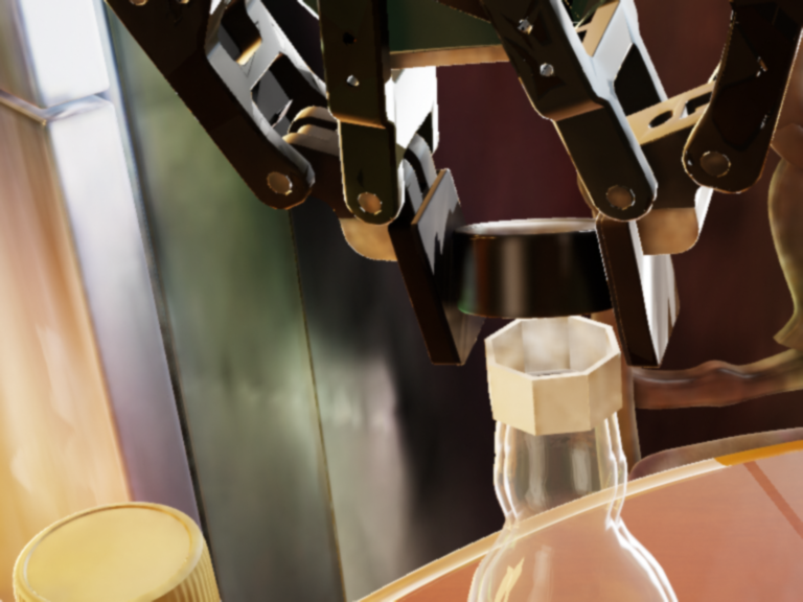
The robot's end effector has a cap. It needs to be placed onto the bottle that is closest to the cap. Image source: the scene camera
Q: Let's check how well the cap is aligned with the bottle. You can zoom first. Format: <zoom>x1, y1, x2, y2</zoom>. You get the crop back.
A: <zoom>410, 220, 660, 470</zoom>
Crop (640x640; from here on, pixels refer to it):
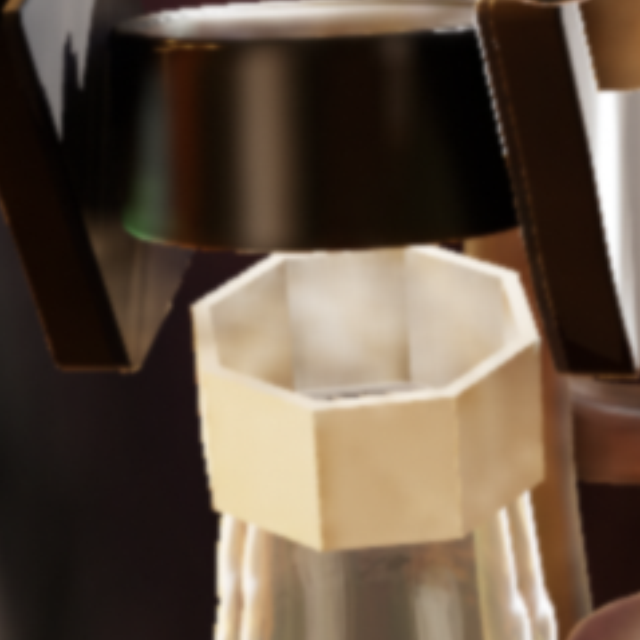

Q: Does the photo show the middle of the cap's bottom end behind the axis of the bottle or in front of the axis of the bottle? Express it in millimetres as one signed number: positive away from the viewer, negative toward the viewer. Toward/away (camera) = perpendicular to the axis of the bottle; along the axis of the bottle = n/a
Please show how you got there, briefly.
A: Leading end at (330, 222), bottle at (362, 320)
Gap along the axis ≈ 10.6 mm
Pushed straight on, it lands at (337, 334)
Its miss has a component of 12.8 px toward the viewer
Scale that way ≈ 5.81 px/mm
Offset = 12.8 / 5.81 = 2.2 mm
Final answer: -2.2

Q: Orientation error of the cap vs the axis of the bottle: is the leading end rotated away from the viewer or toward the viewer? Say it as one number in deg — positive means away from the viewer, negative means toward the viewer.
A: -19

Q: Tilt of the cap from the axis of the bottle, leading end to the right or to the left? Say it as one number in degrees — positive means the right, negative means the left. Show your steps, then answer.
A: Leading end at (330, 222)
10 mm back along its center line: (325, 102)
If it were straight, that would be at (324, 113)
The difference has a component of 1.9 px to the right
At about 12.37 px/mm, that's 1.9 / 12.37 = 0.2 mm
Its rear end leans asin(0.2 / 10) = 1° that way, so its leading end points to the left
Final answer: -1

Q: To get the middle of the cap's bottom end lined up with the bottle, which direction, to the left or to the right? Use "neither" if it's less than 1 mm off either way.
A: Right

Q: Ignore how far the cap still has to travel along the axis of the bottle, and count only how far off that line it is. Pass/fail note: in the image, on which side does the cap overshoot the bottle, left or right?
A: Left
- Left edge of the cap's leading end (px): (116, 232)
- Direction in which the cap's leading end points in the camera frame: [0.06, 0.99, 0.15]
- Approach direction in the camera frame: [0.10, 0.89, 0.45]
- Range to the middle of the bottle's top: 31.2 cm
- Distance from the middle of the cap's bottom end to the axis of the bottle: 3.0 mm
